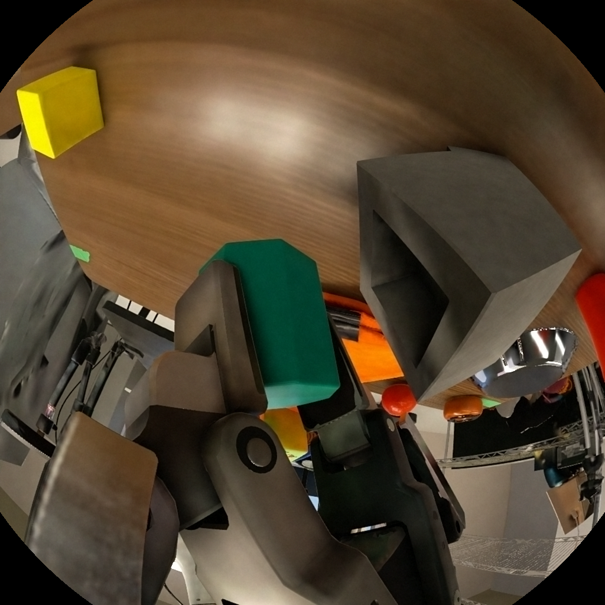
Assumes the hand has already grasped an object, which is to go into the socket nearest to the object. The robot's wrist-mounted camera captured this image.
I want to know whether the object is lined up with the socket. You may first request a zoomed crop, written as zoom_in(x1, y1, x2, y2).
zoom_in(170, 90, 500, 420)
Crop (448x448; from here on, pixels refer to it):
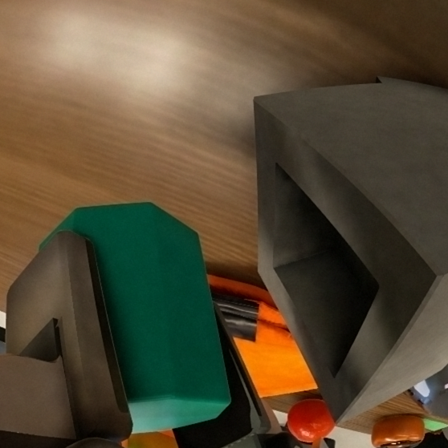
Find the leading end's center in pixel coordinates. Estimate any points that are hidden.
[208, 323]
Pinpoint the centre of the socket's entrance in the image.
[310, 273]
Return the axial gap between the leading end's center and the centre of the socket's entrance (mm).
26.6 mm
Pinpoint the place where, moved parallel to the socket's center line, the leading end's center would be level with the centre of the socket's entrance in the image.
[315, 287]
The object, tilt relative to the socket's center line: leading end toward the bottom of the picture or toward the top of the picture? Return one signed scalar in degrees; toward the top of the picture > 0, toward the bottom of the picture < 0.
-12.1
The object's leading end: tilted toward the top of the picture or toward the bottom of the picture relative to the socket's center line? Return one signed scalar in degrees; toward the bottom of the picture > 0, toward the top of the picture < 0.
12.1
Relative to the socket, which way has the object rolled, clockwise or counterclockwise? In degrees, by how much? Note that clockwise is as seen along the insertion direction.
Clockwise, 9.8 degrees
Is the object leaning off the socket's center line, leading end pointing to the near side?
No
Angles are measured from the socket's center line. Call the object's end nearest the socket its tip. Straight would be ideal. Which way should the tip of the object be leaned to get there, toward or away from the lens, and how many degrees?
Toward the lens, 6.5°
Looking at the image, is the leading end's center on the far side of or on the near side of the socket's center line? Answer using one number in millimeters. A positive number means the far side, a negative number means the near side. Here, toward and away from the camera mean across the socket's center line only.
-0.2
